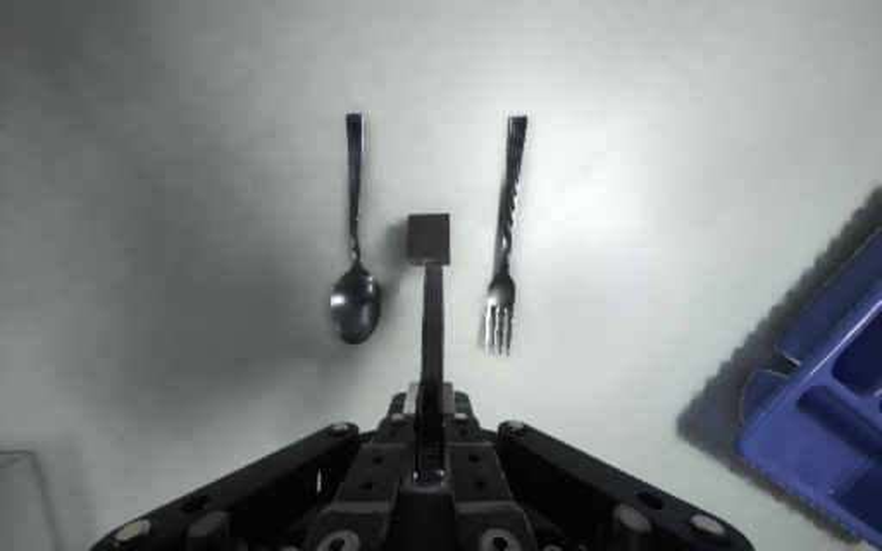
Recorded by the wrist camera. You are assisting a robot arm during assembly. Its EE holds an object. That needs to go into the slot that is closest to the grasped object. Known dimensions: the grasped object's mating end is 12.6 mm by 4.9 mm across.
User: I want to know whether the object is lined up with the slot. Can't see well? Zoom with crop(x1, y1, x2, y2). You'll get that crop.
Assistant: crop(350, 190, 530, 370)
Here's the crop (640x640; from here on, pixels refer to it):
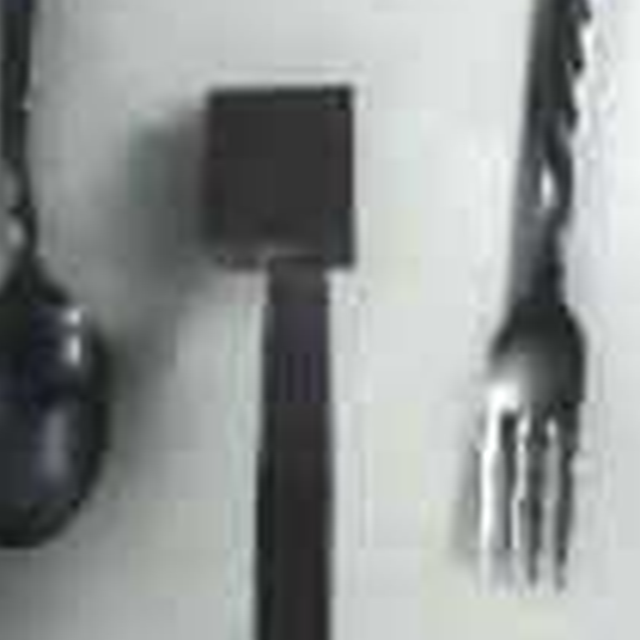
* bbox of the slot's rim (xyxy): [257, 246, 332, 260]
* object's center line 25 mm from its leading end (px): [295, 364]

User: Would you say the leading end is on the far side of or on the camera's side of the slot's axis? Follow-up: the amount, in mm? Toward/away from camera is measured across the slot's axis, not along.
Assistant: Unclear from this view: probably between 12 mm to the camera's side and 2 mm to the far side. A closer look or another angle would help.

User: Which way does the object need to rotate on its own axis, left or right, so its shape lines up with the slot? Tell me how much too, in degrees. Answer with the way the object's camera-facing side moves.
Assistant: Unclear from this view: somewhere between 47 deg left and 2 deg left. A closer look or another angle would help.
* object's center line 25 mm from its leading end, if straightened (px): [296, 386]
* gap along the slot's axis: 2 mm
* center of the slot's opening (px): [295, 253]
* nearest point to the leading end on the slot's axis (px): [295, 263]
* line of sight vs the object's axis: 48 deg

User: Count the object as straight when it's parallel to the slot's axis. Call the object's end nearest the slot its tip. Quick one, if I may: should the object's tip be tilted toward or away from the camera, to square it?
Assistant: Toward

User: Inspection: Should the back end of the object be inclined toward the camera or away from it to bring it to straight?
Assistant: The back end should be inclined 21° away from the camera.
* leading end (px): [297, 262]
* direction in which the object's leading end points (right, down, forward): [0.00, -0.76, 0.64]

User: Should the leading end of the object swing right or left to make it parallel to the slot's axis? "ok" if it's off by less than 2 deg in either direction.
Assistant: ok
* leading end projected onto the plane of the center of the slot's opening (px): [297, 253]

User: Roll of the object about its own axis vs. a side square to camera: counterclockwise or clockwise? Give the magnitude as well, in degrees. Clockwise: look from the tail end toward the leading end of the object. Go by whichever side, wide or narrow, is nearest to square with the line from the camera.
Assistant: Unclear from this view: probably between 21 deg clockwise and 24 deg counterclockwise. I'd look again from closer, or from another side.
